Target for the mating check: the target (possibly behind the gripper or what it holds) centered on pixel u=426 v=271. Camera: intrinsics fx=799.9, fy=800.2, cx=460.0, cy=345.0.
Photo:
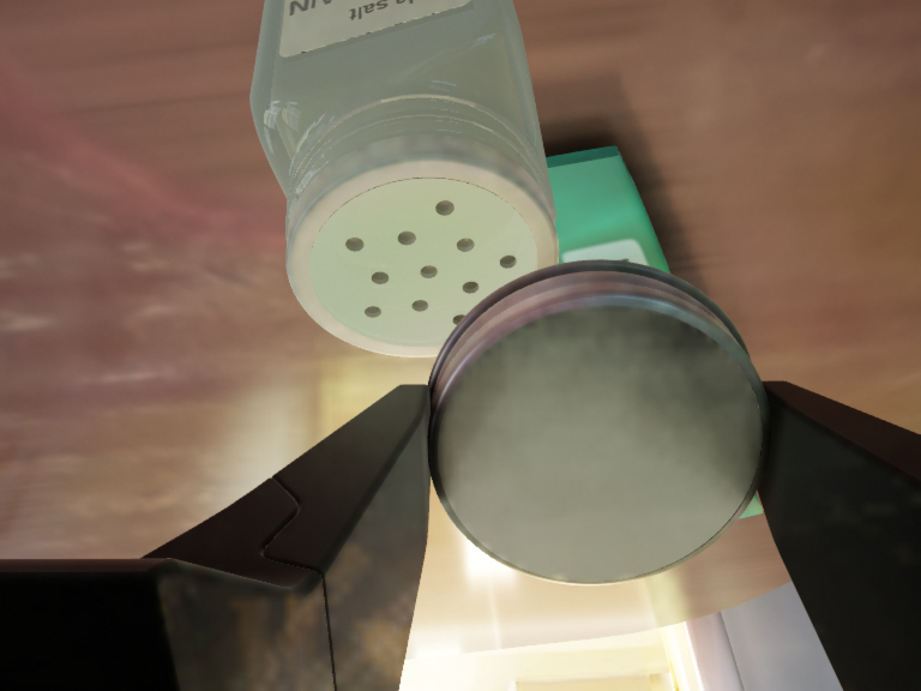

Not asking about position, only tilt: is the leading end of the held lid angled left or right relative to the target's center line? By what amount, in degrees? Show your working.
Leading end at (588, 413)
10 mm back along its center line: (597, 452)
If it were straight, that would be at (602, 476)
The difference has a component of 3.8 px left
At about 7.9 px/mm, that's 3.8 / 7.9 = 0.5 mm
Its rear end leans asin(0.5 / 10) = 3° that way, so its leading end points right
Answer: 3° right
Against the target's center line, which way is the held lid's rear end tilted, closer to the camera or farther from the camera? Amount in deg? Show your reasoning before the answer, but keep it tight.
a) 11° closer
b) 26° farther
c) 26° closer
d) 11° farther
If it were straight, the held lid would be seen about 56° from end-on
It's seen about 30° from end-on
Its rear end leans 56 - 30 = 26° closer to the camera, so its leading end points farther from the camera
Answer: c
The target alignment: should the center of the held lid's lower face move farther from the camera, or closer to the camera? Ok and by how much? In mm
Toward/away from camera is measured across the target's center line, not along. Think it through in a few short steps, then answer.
Leading end at (588, 413), target at (426, 271)
Gap along the axis ≈ 20.1 mm
Pushed straight on, it lands at (562, 307)
Its miss has a component of 58.2 px farther from the camera
Scale that way ≈ 4.69 px/mm
Offset = 58.2 / 4.69 = 12.4 mm
Answer: 12.4 mm closer
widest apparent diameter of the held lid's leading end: 331 px
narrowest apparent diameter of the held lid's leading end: 285 px
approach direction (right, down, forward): [-0.09, -0.76, 0.65]
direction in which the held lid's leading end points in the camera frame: [0.03, -0.41, 0.91]
